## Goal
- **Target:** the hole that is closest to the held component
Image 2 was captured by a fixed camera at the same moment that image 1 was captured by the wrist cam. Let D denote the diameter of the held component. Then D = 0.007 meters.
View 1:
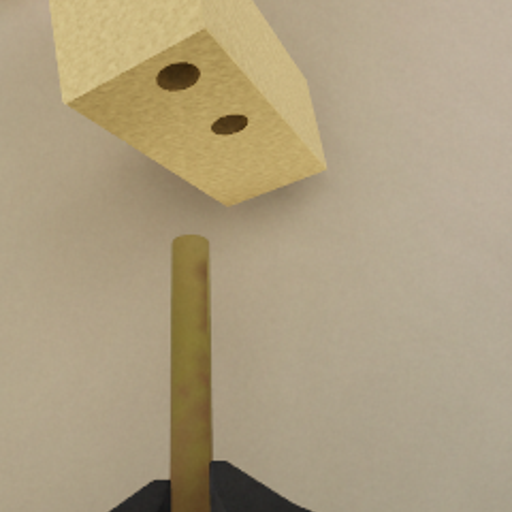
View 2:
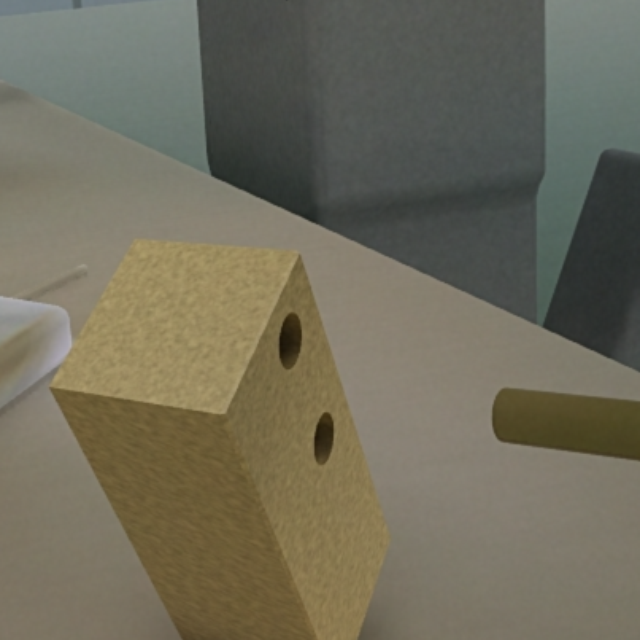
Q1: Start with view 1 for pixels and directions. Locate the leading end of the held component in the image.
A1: [190, 242]
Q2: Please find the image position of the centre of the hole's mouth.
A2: [178, 77]
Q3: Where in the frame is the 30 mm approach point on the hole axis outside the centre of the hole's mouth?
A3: [206, 230]
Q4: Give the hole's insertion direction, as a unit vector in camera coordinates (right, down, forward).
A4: [-0.17, -0.96, 0.21]
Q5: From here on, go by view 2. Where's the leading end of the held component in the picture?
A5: [502, 414]
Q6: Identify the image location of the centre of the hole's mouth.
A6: [290, 341]
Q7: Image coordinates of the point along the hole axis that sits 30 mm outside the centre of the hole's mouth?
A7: [510, 367]
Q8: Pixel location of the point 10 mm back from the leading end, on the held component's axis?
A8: [583, 424]
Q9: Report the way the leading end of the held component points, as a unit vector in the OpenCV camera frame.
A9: [-0.70, 0.01, 0.71]
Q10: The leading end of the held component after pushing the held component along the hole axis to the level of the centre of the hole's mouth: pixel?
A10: [284, 383]
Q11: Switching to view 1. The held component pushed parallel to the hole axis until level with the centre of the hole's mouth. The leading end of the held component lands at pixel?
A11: [164, 97]
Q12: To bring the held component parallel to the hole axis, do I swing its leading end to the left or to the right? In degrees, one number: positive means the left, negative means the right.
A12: 9
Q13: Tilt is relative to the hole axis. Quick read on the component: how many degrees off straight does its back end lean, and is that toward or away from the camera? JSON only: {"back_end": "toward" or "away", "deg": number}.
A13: {"back_end": "toward", "deg": 6}
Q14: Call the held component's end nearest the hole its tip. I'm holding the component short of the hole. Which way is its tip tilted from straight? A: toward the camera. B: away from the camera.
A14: B
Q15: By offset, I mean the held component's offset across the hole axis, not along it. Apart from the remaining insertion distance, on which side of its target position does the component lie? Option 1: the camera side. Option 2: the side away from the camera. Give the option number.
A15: 2
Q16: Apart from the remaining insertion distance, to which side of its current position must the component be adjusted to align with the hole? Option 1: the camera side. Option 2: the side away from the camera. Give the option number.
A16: 1
